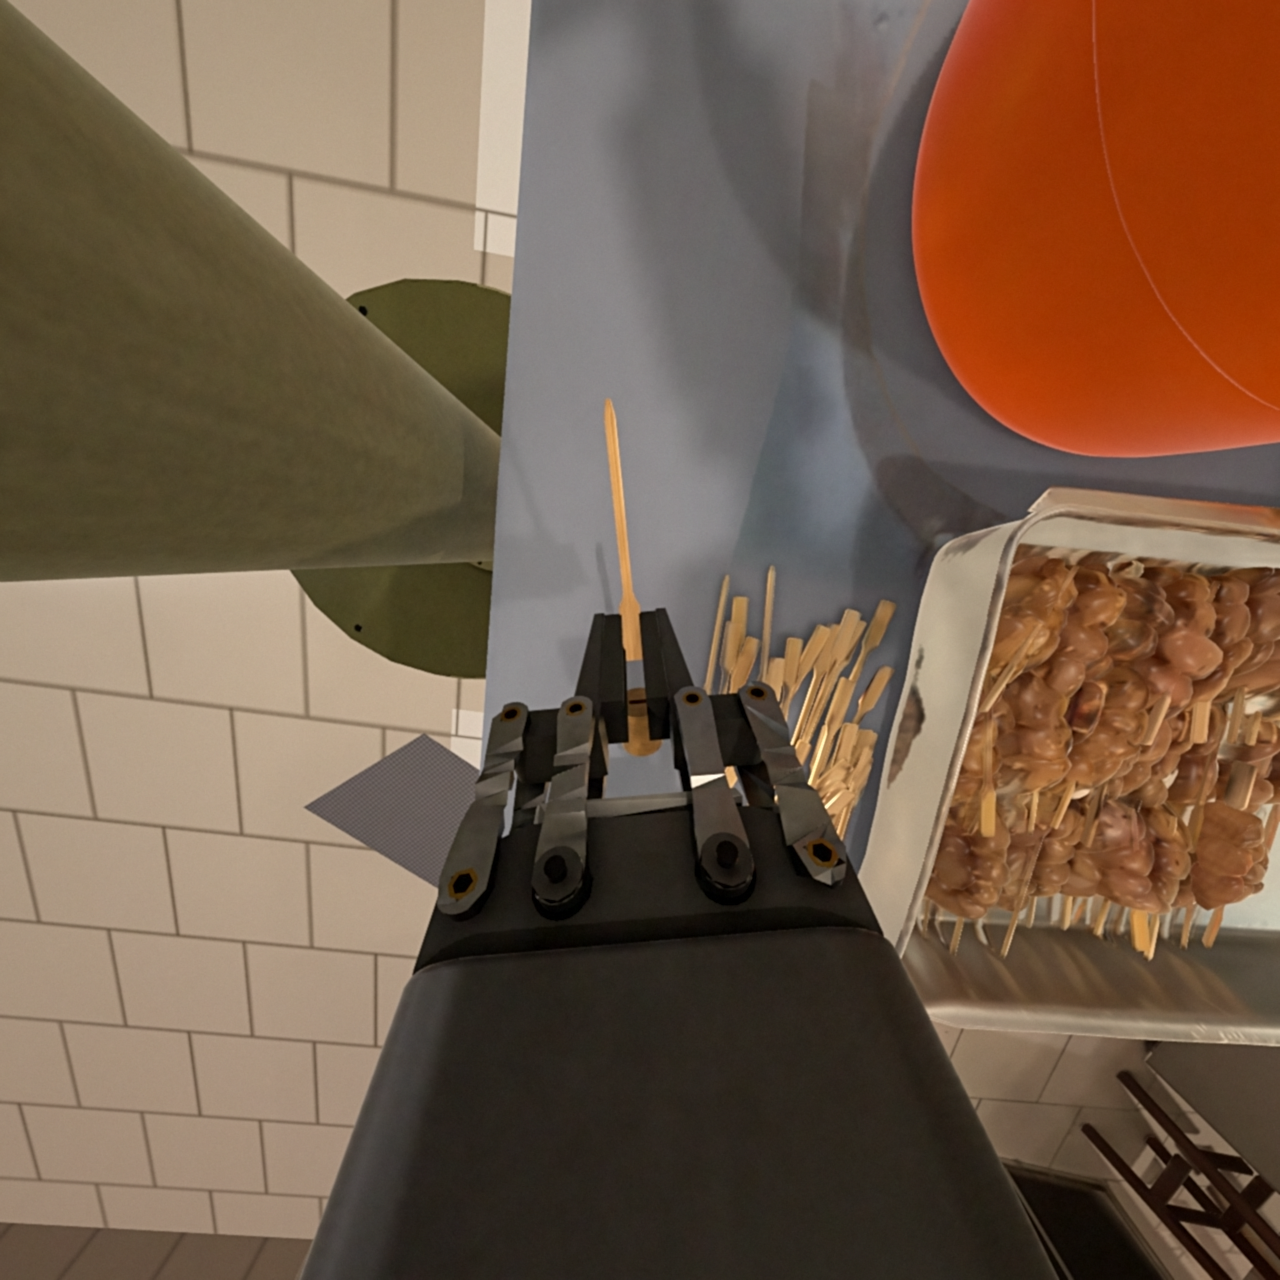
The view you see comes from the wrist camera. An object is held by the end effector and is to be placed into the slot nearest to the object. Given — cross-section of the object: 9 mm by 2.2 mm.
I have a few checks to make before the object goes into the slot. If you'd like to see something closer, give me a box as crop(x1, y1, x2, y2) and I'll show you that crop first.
crop(580, 570, 730, 720)
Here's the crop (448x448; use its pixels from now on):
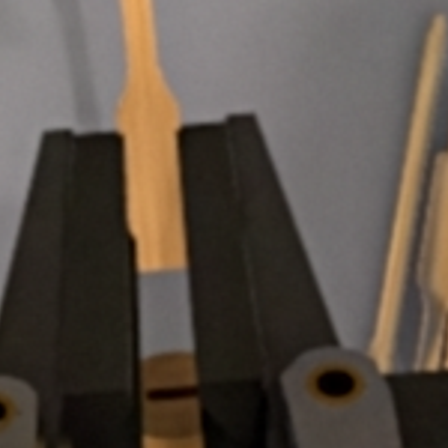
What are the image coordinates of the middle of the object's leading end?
(163, 265)
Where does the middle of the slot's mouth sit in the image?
(175, 393)
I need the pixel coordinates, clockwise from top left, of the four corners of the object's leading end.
(135, 263), (191, 259), (192, 267), (135, 271)
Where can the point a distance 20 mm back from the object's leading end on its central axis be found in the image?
(152, 157)
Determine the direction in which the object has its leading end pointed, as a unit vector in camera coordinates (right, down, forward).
[0.08, 0.83, 0.55]
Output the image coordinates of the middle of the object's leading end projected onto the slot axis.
(163, 272)
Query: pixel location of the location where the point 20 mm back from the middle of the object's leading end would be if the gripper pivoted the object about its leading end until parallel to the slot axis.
(153, 157)
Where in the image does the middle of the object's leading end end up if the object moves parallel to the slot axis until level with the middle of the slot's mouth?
(174, 385)
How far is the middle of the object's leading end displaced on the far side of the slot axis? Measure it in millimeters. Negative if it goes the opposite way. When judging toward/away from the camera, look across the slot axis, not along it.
2
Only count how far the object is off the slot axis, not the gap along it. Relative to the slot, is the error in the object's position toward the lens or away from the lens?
Away from the lens
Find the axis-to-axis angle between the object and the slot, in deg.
0.5 deg
